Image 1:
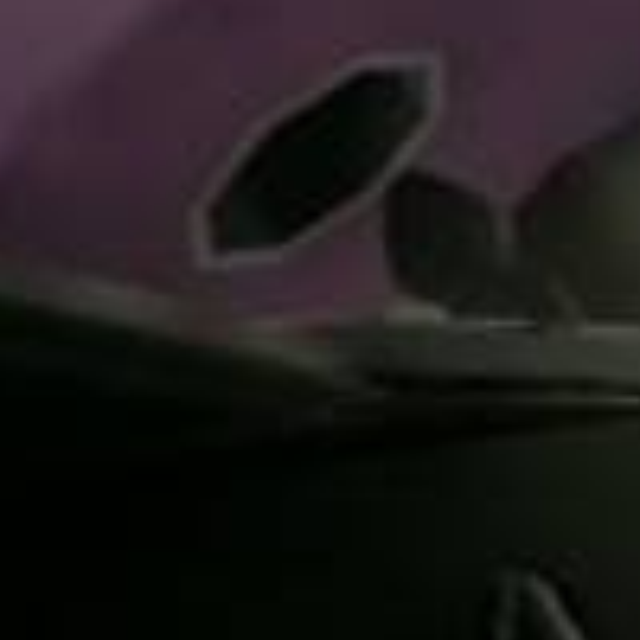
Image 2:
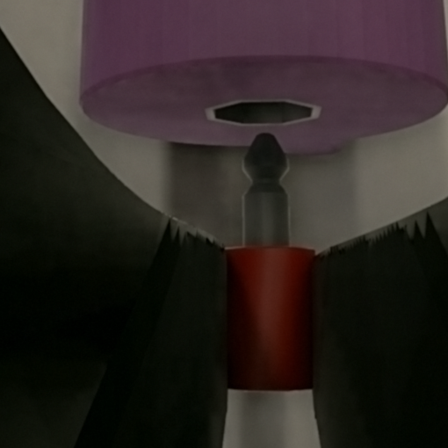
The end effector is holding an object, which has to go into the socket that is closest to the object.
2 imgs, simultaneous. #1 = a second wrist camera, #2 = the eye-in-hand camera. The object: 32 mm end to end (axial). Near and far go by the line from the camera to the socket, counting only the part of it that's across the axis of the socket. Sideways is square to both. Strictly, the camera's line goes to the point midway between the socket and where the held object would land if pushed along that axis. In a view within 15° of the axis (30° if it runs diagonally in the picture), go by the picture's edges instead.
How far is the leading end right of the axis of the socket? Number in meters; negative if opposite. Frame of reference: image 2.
0.0002
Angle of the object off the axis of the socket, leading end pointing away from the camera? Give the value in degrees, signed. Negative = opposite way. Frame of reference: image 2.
1
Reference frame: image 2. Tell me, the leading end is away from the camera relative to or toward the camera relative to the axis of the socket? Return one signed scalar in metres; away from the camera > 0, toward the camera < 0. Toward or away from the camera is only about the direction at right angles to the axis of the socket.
0.0043
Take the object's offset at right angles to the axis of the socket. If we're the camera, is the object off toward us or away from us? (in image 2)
away from us
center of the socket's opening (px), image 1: (320, 160)
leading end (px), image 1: (398, 181)
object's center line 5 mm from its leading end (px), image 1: (459, 263)
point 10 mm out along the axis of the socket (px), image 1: (446, 330)
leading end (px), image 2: (265, 133)
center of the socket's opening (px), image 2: (262, 113)
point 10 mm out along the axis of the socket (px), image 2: (264, 191)
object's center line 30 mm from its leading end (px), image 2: (268, 373)
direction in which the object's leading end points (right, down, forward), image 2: [0.00, -0.96, 0.27]
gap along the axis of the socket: 0.0018 m
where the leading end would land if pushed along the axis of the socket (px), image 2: (264, 120)
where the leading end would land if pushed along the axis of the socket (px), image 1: (376, 152)
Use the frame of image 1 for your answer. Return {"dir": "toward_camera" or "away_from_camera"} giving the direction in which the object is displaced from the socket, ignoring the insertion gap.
{"dir": "away_from_camera"}
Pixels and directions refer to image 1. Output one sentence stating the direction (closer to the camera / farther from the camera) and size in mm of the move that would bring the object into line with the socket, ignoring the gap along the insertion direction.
Move it 3.5 mm closer to the camera.
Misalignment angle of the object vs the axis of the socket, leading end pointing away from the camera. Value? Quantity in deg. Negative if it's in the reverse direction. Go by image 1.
1
